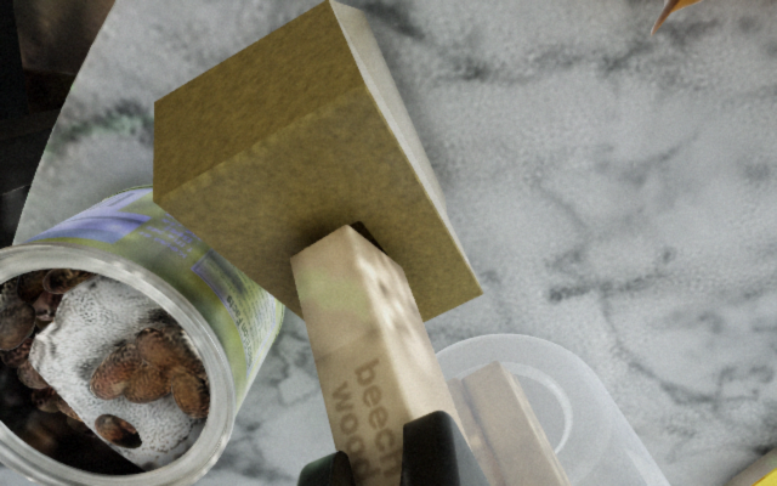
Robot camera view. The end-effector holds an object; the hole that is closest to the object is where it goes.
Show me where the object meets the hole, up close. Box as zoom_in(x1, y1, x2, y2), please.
zoom_in(130, 86, 530, 486)
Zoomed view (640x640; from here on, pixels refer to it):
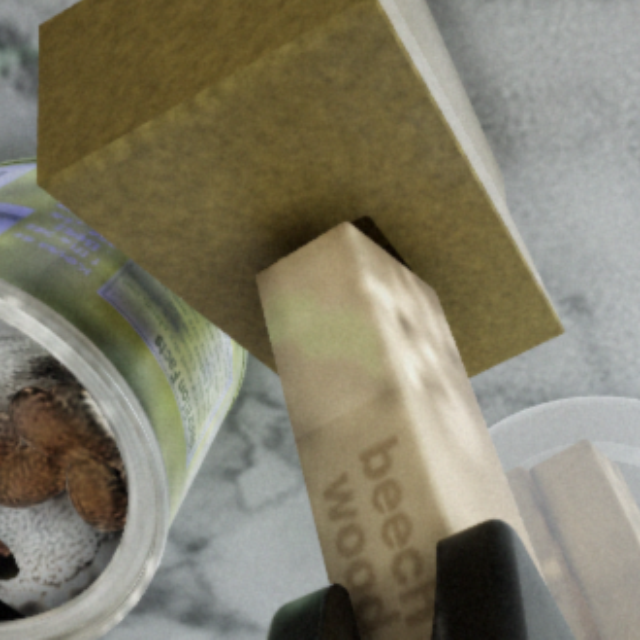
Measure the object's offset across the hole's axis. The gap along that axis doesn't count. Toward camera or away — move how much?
7 mm away from the camera.
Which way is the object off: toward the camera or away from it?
Toward the camera, 7 mm.
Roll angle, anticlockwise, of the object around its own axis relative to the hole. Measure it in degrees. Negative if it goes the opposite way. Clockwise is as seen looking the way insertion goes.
7
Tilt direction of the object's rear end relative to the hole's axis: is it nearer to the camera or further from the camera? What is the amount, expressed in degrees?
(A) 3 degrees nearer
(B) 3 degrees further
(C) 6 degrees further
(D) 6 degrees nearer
C
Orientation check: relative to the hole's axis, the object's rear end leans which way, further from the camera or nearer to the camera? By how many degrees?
6 degrees further
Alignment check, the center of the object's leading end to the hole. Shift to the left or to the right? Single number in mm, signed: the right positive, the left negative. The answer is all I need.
0
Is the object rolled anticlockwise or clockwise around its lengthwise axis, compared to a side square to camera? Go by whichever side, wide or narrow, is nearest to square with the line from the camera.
Anticlockwise
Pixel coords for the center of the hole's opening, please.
(356, 293)
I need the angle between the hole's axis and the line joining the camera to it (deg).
53
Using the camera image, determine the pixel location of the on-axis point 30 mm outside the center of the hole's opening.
(412, 483)
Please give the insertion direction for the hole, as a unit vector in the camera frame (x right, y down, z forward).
[-0.27, -0.73, 0.63]
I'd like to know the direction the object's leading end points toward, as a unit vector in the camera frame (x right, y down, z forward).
[-0.29, -0.79, 0.54]
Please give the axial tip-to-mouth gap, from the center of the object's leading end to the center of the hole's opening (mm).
3
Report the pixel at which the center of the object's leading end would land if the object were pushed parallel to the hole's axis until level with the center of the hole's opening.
(345, 264)
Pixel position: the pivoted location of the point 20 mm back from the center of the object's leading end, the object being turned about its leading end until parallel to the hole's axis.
(387, 407)
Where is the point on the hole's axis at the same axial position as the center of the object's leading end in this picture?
(361, 310)
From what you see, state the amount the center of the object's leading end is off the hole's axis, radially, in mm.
7
